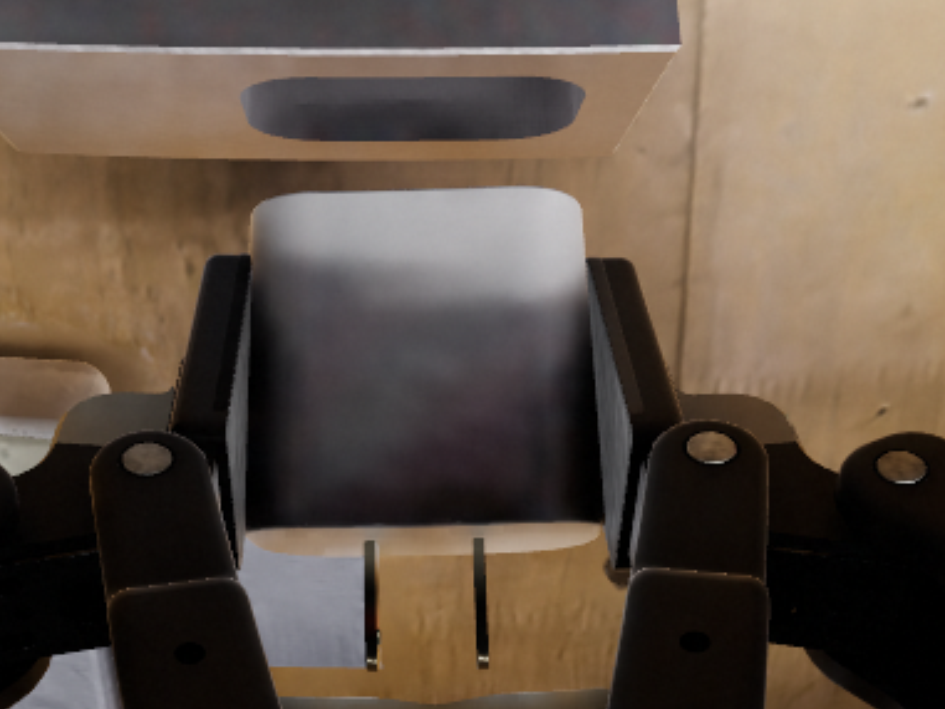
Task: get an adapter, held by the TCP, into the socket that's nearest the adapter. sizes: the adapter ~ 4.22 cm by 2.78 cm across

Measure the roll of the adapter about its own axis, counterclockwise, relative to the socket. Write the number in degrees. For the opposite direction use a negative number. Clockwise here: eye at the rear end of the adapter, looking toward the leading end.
+3
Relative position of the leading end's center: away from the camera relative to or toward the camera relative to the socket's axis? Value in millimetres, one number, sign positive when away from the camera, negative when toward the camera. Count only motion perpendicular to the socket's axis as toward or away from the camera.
+6
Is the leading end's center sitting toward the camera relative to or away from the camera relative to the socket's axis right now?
away
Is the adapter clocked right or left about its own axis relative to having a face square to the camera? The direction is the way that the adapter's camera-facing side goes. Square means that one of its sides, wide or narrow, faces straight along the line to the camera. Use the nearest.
left
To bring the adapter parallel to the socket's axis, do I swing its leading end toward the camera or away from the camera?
toward
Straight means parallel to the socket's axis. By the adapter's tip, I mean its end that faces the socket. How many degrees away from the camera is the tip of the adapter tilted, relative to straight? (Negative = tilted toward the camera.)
10°
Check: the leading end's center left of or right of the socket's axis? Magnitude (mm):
0 mm
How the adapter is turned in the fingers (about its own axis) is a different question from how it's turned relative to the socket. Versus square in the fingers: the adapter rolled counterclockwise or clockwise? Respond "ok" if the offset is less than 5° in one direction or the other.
ok
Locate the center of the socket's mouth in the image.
(412, 111)
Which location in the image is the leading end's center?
(417, 227)
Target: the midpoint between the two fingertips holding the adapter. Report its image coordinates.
(416, 313)
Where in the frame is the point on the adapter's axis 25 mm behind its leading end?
(421, 411)
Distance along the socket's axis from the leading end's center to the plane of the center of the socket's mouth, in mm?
14 mm
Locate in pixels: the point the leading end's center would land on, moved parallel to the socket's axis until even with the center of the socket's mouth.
(415, 125)
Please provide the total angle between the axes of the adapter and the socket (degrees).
10
